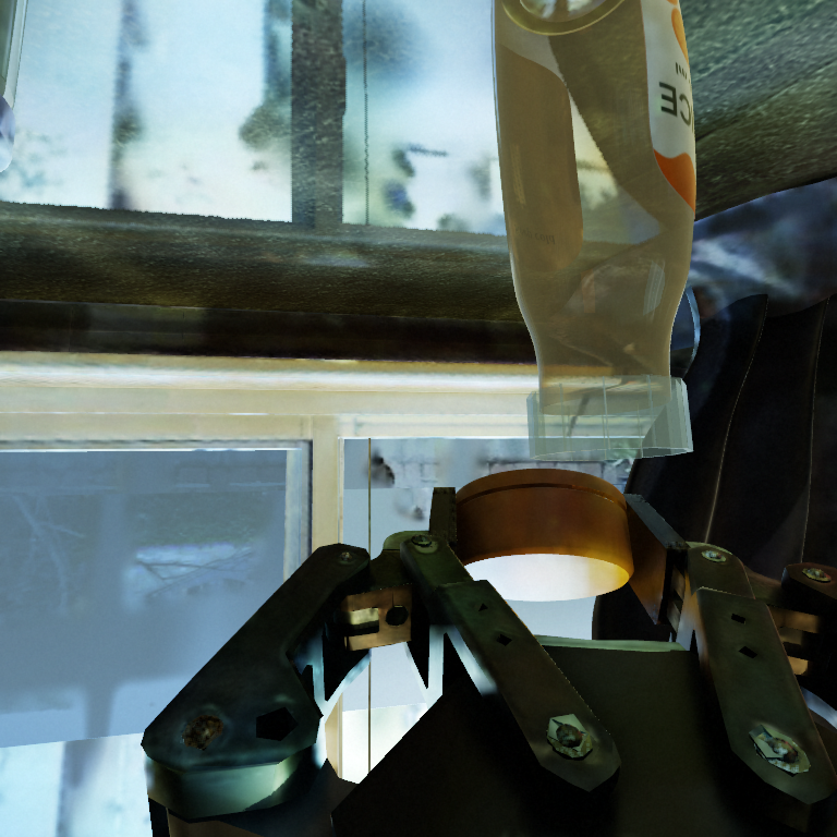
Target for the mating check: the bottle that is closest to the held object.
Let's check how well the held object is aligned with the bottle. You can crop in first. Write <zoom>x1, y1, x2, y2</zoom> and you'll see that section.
<zoom>317, 260, 837, 780</zoom>
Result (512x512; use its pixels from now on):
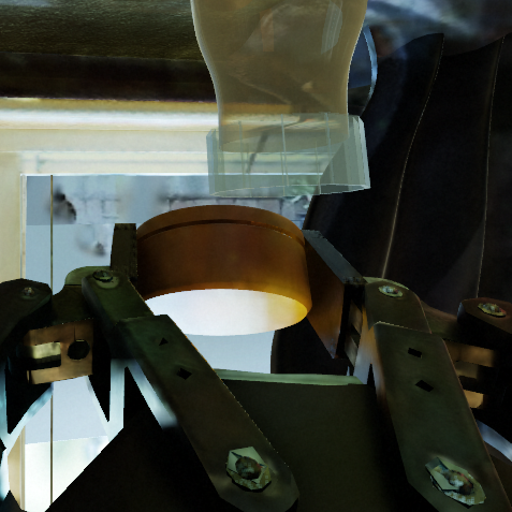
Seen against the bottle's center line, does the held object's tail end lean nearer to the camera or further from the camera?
nearer
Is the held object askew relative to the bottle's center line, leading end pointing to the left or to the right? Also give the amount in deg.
left, 2.3 deg
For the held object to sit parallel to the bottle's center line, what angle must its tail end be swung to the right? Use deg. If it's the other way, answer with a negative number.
-2.3
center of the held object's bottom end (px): [213, 241]
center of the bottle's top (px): [286, 191]
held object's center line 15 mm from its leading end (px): [217, 286]
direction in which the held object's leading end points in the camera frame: [0.06, -0.83, 0.55]
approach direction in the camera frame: [-0.02, -0.99, 0.16]
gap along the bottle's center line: 15.3 mm
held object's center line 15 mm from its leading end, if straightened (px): [216, 289]
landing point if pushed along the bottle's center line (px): [211, 194]
